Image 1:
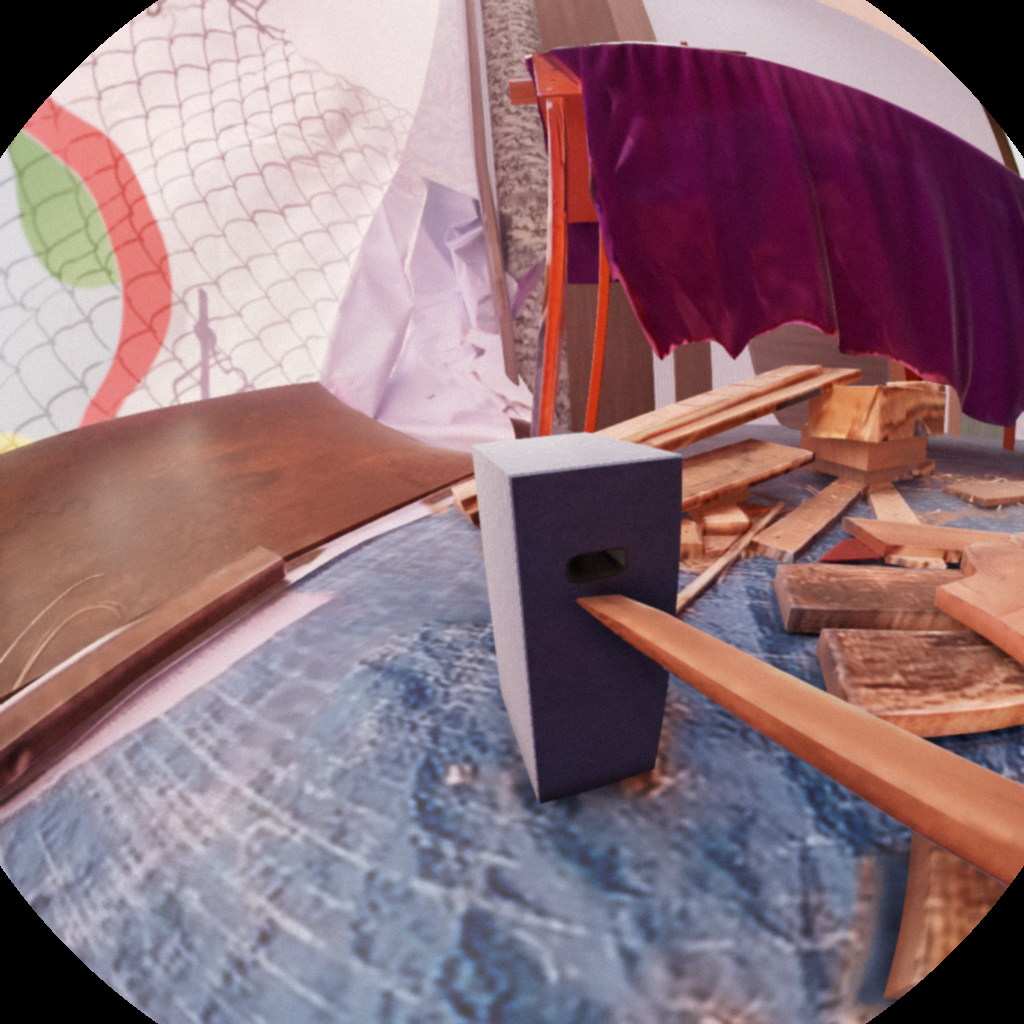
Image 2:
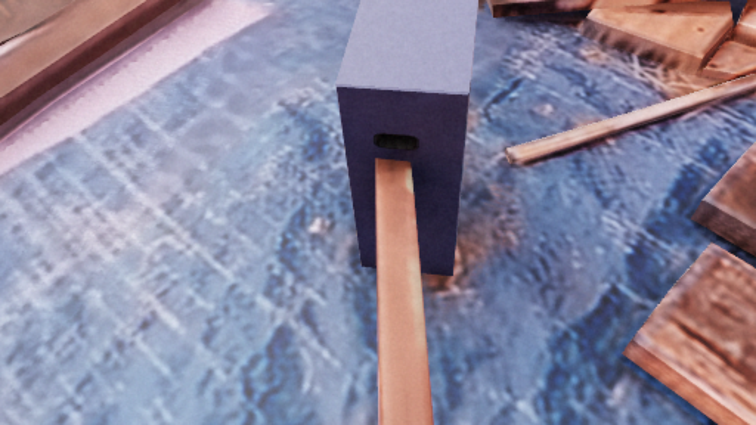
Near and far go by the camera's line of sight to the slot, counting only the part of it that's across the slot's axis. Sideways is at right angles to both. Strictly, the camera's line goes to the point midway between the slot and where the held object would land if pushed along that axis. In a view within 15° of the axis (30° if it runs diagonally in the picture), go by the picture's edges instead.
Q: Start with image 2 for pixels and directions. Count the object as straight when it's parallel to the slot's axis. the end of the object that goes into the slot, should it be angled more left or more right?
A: right

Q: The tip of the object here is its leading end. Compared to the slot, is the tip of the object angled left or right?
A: Left.

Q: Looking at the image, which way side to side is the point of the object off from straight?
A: Left

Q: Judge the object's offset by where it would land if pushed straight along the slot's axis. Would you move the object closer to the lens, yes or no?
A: Yes

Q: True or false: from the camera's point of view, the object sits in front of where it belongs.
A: False

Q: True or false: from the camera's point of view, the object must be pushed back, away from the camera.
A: False

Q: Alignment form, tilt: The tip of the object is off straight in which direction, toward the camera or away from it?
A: The tip is off straight by 4.9° away from the camera.

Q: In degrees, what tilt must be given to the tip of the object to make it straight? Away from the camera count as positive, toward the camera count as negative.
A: -4.9°

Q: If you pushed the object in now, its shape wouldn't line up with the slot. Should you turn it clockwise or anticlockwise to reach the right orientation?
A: Turn it anticlockwise.

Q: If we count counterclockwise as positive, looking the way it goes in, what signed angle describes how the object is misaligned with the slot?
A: -11.9°
